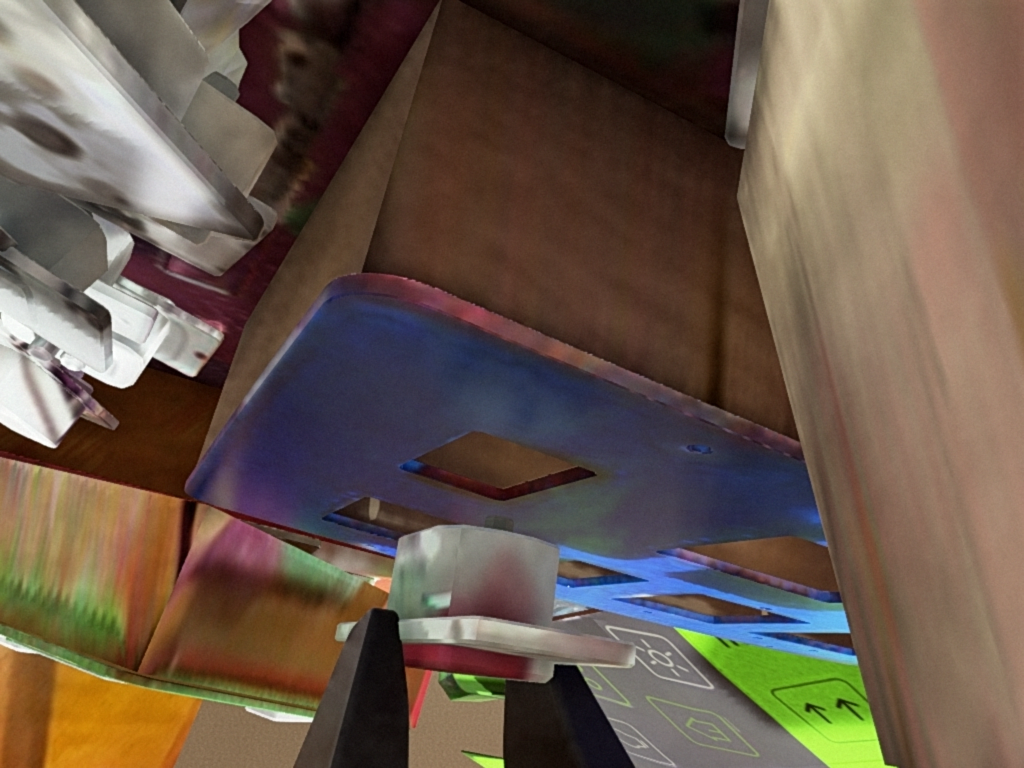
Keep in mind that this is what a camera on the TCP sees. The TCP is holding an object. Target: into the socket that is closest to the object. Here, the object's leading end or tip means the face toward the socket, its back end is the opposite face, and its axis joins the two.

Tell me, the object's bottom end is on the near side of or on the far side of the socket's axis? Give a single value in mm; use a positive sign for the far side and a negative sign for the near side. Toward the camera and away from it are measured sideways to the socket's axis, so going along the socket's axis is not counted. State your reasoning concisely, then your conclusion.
Leading end at (479, 523), socket at (489, 469)
Gap along the axis ≈ 8.3 mm
Pushed straight in, it lands at (490, 472)
Its miss has a component of 2.8 px to the far side
Scale that way ≈ 1.62 px/mm
Offset = 2.8 / 1.62 = 1.7 mm
=> +1.7

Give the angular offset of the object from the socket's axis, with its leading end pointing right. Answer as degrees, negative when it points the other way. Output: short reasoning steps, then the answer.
Leading end at (479, 523)
20 mm back along its center line: (460, 659)
If it were straight, that would be at (450, 658)
The difference has a component of 10.6 px right
At about 6.87 px/mm, that's 10.6 / 6.87 = 1.5 mm
Its back end leans asin(1.5 / 20) = 4° that way, so its leading end points left
=> -4

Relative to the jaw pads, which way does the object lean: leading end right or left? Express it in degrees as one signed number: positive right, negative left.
+1

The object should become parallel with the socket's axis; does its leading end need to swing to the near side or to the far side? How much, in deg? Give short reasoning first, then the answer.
If it were straight, the object would be seen about 79° from end-on
It's seen about 79° from end-on
Its back end leans 79 - 79 = 0°
=> 0 deg

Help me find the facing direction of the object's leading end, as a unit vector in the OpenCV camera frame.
[0.12, -0.93, 0.36]

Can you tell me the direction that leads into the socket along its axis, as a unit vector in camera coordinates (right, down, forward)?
[0.20, -0.91, 0.36]

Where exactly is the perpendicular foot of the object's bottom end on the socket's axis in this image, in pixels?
(478, 521)
